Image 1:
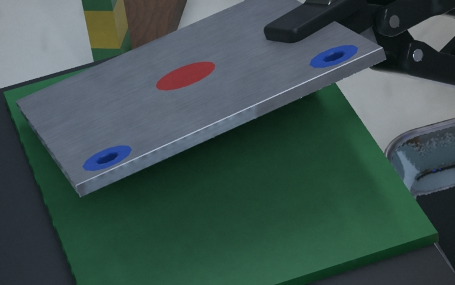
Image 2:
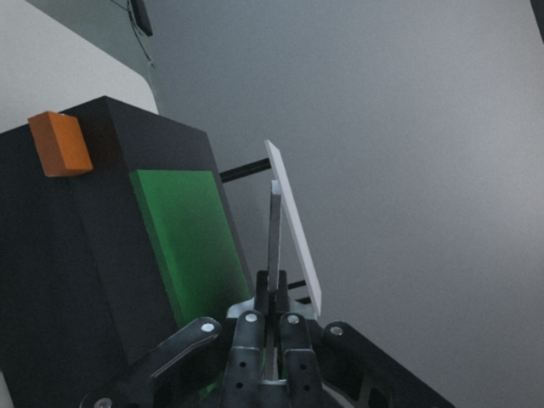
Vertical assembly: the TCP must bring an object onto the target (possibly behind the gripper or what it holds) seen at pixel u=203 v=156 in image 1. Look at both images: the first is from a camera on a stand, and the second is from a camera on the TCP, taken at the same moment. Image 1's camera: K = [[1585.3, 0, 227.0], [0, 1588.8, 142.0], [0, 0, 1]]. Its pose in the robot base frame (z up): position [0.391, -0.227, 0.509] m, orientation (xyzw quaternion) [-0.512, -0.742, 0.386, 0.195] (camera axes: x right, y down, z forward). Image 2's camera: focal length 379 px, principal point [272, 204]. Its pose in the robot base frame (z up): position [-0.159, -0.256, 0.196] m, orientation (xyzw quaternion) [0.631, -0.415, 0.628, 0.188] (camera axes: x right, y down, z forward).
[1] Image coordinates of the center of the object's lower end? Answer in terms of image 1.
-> [189, 87]

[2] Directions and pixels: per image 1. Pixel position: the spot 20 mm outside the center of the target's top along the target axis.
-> [197, 117]

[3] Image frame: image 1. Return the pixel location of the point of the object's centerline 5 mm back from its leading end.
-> [185, 75]

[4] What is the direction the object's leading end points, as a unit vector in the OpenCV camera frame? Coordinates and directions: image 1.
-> [0.33, 0.87, 0.36]

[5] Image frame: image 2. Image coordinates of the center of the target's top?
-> [219, 284]

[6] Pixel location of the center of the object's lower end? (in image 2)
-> [267, 276]

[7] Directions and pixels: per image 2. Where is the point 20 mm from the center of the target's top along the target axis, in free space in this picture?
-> [247, 277]

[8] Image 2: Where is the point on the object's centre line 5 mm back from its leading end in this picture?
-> [275, 276]

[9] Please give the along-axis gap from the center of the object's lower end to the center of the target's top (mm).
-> 32.9 mm

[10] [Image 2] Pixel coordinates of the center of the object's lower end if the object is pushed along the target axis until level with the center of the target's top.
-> [221, 288]

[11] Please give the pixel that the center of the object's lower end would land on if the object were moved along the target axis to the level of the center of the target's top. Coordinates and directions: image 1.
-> [199, 153]

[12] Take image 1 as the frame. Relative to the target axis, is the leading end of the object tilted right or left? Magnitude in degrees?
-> Right, 11°

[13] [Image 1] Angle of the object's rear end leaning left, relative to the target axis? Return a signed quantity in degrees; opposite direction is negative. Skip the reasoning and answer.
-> 11

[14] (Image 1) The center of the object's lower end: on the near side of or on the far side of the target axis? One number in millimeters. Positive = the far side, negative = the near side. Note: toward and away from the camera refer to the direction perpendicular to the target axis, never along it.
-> 2.5

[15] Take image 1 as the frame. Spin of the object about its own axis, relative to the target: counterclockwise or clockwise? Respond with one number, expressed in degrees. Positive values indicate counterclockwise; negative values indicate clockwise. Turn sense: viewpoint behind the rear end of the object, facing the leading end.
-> 3

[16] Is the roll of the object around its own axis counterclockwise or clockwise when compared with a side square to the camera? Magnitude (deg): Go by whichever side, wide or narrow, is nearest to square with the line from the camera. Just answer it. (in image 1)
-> Counterclockwise, 10°

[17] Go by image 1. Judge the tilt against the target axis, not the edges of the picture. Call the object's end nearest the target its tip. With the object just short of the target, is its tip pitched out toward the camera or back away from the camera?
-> Out toward the camera

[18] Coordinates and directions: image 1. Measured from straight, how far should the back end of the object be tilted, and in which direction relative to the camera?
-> 18°, toward the camera
